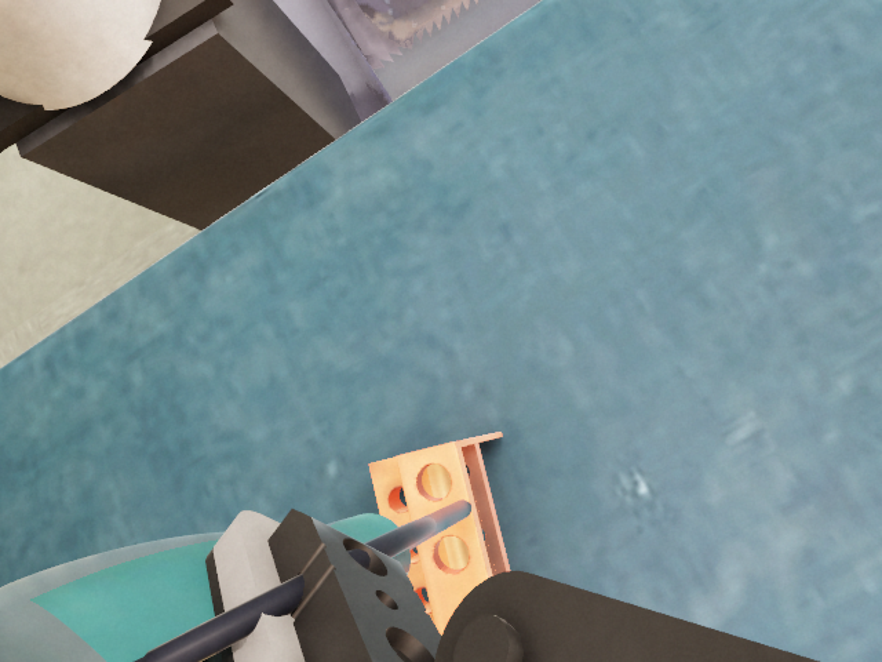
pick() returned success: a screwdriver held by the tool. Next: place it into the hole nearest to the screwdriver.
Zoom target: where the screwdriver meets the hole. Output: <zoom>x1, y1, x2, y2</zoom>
<zoom>340, 420, 530, 610</zoom>
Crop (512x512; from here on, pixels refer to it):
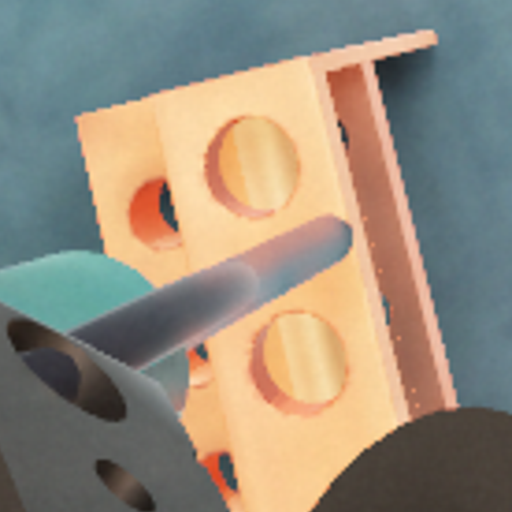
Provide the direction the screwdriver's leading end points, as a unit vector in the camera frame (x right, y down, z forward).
[0.26, 0.11, 0.96]
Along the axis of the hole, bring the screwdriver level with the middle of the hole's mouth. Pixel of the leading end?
[360, 221]
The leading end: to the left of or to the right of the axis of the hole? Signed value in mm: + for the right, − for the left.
14.3
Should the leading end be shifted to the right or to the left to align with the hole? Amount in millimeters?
Left, 14.3 mm
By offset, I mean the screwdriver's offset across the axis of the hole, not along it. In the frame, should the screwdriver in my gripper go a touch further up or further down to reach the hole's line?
up
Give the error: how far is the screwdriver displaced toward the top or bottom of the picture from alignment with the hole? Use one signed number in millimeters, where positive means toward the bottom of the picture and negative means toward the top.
+6.4 mm
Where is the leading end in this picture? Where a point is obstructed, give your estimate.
[345, 230]
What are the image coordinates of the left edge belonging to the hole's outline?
[204, 166]
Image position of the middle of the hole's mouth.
[250, 167]
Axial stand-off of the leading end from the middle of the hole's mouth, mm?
8.9 mm
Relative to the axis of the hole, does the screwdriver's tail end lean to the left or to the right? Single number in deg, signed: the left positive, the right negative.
1.1
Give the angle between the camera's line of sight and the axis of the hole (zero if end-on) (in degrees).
15.5 deg
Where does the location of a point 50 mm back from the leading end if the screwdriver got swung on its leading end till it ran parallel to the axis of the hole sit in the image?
[242, 296]
